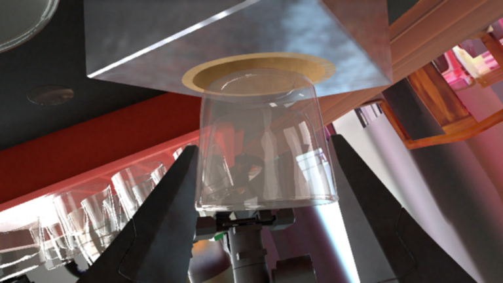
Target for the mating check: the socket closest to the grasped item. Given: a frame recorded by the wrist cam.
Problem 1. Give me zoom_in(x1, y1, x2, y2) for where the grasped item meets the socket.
zoom_in(130, 0, 390, 260)
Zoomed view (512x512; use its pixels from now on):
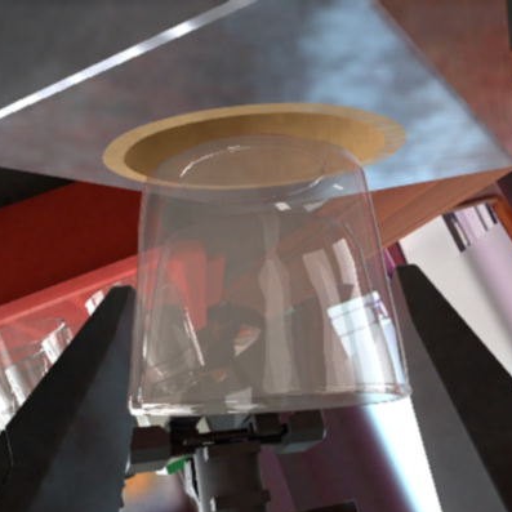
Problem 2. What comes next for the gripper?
Swing the grasped item's rear end 9.1° farther from the camera, pivoting on its leading end. Move the grasped item 2.5 mm farther from the camera. Then push it straight in.
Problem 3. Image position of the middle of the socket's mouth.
(253, 157)
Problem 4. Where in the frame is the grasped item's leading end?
(255, 174)
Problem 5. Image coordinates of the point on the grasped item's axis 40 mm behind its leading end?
(265, 364)
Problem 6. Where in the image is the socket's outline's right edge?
(382, 148)
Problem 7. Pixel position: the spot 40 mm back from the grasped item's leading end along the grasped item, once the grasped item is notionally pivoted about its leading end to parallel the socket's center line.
(266, 362)
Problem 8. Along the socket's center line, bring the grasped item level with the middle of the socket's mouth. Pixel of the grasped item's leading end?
(253, 154)
